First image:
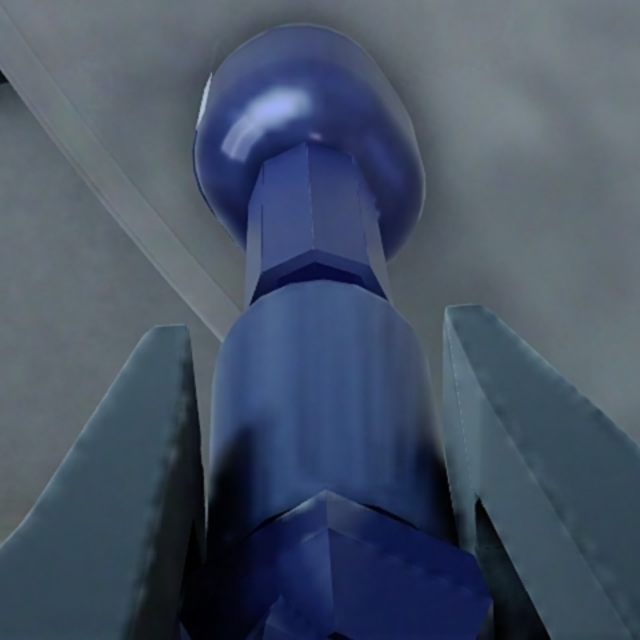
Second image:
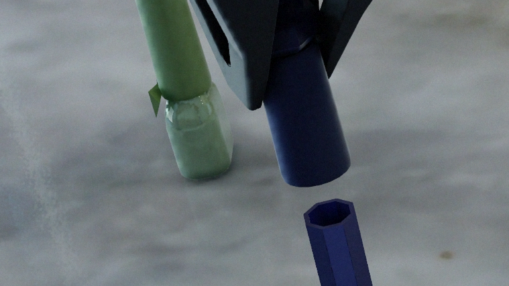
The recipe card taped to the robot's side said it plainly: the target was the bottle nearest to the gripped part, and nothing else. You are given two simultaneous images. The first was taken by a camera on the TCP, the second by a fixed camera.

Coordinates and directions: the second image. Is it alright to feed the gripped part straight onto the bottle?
No. Swing the gripped part's back end 3° toward the camera, pivoting on its leading end. Then slide it straight on.
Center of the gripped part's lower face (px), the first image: [321, 379]
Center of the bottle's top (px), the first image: [318, 318]
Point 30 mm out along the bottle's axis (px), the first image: [324, 461]
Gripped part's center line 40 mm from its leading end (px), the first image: [336, 611]
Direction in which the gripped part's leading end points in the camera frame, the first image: [0.05, -0.24, 0.97]
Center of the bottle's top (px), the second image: [329, 213]
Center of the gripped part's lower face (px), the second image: [316, 168]
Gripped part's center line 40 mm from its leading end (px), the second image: [283, 45]
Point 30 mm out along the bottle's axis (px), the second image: [306, 126]
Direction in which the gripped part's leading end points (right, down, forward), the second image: [0.25, 0.86, 0.44]
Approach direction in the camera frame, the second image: [0.23, 0.84, 0.49]
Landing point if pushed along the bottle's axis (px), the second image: [328, 212]
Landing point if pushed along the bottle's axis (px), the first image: [318, 314]
